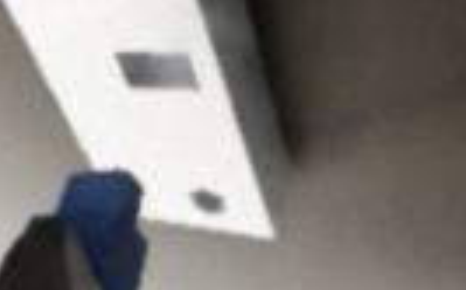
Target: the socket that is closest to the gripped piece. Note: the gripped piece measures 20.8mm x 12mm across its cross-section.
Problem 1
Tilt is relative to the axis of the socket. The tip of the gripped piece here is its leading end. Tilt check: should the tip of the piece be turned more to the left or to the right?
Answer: right

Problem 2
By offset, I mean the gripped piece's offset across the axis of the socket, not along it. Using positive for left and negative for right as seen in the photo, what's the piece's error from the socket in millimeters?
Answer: -2.0 mm

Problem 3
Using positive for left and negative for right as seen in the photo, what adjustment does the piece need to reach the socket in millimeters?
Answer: +2.0 mm

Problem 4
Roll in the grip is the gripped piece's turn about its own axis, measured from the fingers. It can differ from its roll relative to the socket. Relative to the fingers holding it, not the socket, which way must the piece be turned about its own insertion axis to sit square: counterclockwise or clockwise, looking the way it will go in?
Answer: Counterclockwise

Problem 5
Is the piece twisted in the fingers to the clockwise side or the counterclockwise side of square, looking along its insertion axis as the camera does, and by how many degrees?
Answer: the clockwise side, 7 degrees

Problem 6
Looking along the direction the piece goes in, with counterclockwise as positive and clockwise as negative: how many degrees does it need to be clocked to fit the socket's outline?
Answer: -7°

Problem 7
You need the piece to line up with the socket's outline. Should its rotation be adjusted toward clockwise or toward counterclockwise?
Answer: It should be adjusted toward clockwise.
